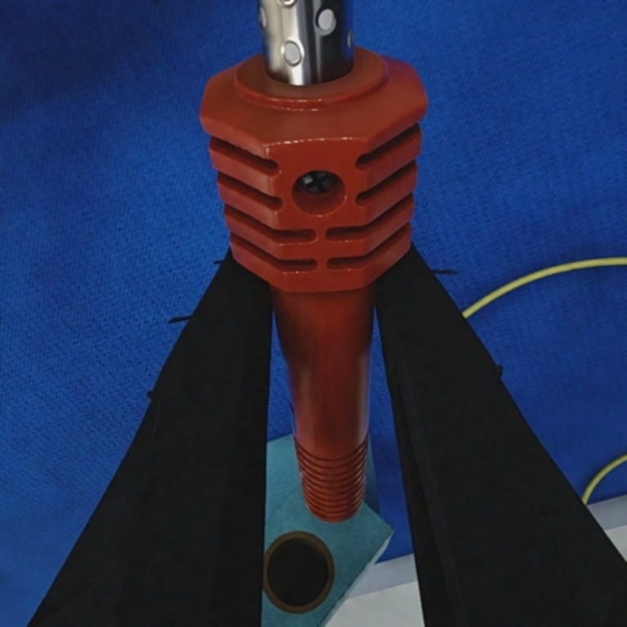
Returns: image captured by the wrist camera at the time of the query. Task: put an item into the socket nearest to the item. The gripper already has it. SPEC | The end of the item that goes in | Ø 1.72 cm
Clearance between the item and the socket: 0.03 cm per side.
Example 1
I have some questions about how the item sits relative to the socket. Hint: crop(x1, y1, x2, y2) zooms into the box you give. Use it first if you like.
crop(190, 277, 540, 627)
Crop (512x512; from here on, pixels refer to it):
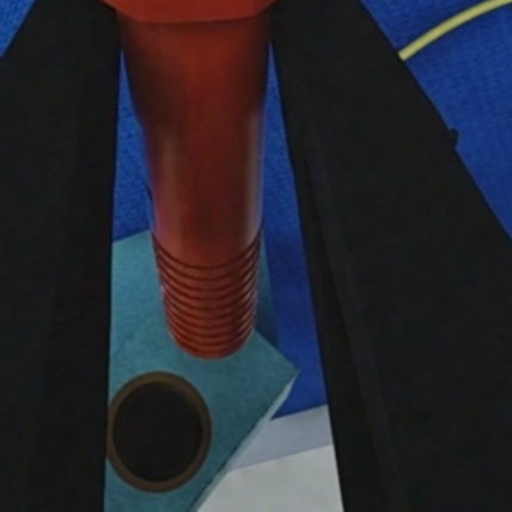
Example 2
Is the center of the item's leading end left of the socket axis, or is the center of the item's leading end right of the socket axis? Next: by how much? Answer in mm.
right, 11.4 mm
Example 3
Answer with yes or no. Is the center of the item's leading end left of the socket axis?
no
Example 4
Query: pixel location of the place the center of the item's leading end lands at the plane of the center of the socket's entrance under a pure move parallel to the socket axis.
(212, 338)
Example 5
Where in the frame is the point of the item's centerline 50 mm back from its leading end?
(202, 161)
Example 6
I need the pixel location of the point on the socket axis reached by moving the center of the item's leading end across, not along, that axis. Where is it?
(148, 417)
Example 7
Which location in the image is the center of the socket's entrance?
(157, 429)
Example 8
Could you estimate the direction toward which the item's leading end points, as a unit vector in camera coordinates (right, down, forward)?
[0.05, 0.69, 0.72]
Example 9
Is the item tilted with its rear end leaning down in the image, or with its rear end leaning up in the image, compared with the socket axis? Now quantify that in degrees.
up, 11 degrees
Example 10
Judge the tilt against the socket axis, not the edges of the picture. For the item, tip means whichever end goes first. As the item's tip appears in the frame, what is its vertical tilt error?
Tip tilted down
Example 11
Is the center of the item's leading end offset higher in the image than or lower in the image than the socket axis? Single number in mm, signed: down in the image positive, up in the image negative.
-17.2
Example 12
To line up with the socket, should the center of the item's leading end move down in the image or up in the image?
down
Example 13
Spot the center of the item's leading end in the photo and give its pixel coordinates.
(210, 315)
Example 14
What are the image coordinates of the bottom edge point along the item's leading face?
(211, 361)
